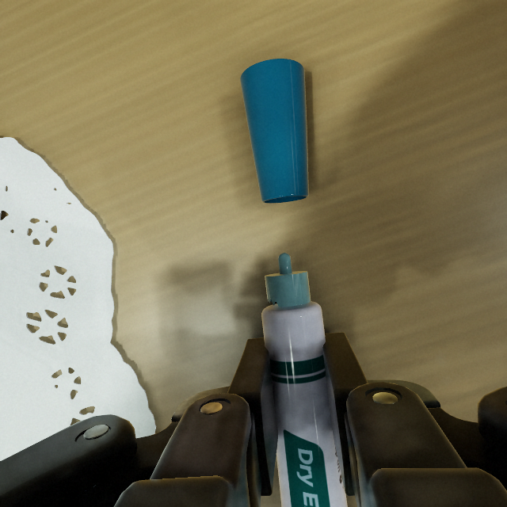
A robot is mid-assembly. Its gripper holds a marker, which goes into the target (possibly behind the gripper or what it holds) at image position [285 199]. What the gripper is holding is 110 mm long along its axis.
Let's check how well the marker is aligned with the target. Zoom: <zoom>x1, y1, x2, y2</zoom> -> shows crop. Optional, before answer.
<zoom>120, 130, 350, 360</zoom>
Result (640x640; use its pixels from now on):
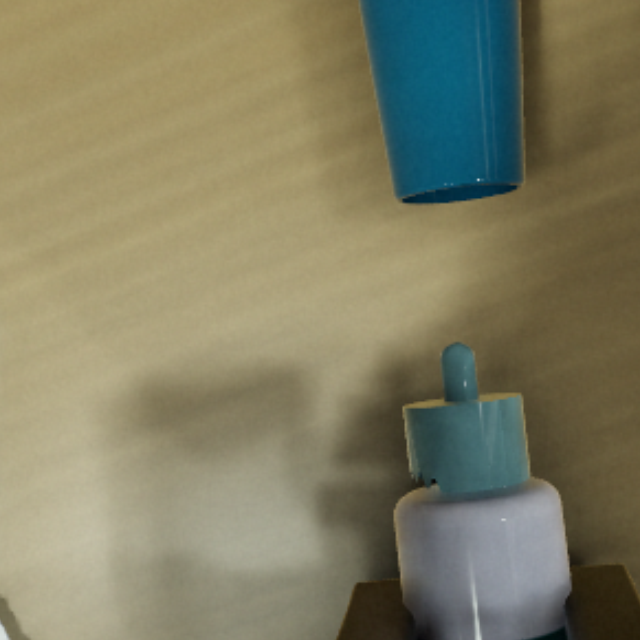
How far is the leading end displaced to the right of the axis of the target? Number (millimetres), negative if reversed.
-2.0
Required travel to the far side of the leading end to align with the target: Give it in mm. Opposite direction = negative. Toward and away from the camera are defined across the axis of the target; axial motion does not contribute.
2.1
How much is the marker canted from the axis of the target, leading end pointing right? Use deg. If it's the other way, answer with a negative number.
-1
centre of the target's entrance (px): [459, 194]
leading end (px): [455, 341]
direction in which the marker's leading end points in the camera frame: [-0.12, -0.99, 0.00]
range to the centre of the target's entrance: 9.9 cm
